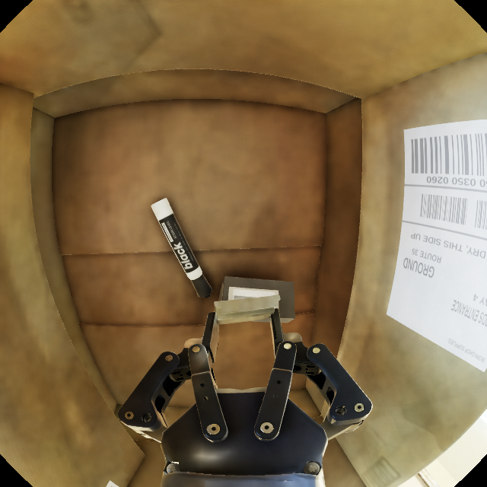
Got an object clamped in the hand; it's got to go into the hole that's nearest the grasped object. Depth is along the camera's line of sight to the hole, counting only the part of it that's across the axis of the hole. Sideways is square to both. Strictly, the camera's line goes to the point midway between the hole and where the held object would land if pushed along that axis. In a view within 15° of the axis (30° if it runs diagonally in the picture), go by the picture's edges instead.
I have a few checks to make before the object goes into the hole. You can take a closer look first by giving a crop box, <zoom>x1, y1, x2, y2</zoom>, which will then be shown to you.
<zoom>150, 230, 280, 360</zoom>
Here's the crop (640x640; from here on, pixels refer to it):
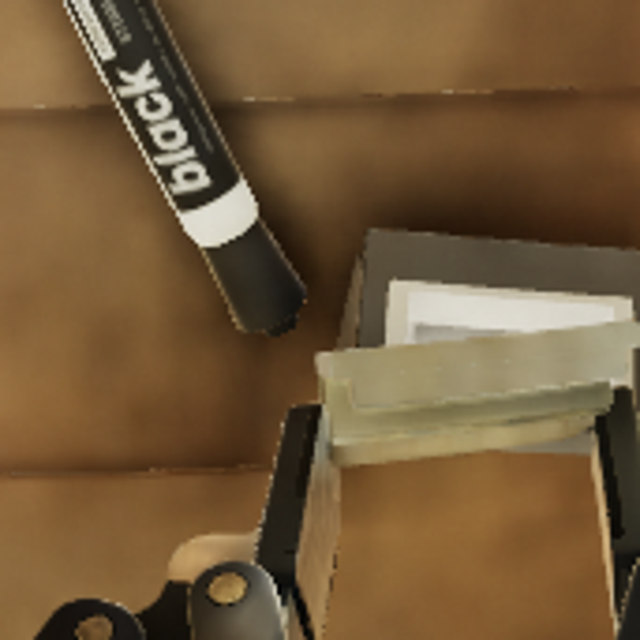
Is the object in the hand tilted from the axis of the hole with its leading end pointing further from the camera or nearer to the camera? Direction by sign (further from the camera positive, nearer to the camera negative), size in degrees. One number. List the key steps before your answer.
Leading end at (446, 397)
30 mm back along its center line: (479, 405)
If it were straight, that would be at (468, 352)
The difference has a component of 39.3 px nearer to the camera
At about 6.61 px/mm, that's 39.3 / 6.61 = 5.9 mm
Its back end leans asin(5.9 / 30) = 11° that way, so its leading end points further from the camera
Answer: 11
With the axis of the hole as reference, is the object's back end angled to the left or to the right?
right
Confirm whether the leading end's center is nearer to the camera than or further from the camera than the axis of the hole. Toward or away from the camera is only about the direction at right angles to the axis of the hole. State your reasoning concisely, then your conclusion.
Leading end at (446, 397), hole at (511, 345)
Gap along the axis ≈ 35.8 mm
Pushed straight in, it lands at (427, 436)
Its miss has a component of 120.6 px nearer to the camera
Scale that way ≈ 4.66 px/mm
Offset = 120.6 / 4.66 = 25.9 mm
Answer: nearer
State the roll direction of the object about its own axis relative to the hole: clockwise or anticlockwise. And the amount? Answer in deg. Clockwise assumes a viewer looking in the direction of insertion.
11° anticlockwise
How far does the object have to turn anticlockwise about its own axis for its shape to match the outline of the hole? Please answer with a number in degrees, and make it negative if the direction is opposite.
-11
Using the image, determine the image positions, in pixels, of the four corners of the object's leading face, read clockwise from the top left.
(315, 352), (561, 328), (573, 437), (326, 467)
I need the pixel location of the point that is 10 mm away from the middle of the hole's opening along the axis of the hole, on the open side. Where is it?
(519, 332)
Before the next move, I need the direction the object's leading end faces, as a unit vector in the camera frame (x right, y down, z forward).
[-0.17, 0.26, 0.95]
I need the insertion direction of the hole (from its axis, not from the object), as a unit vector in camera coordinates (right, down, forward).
[-0.12, 0.50, 0.86]
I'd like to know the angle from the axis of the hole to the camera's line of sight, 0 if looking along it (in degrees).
18
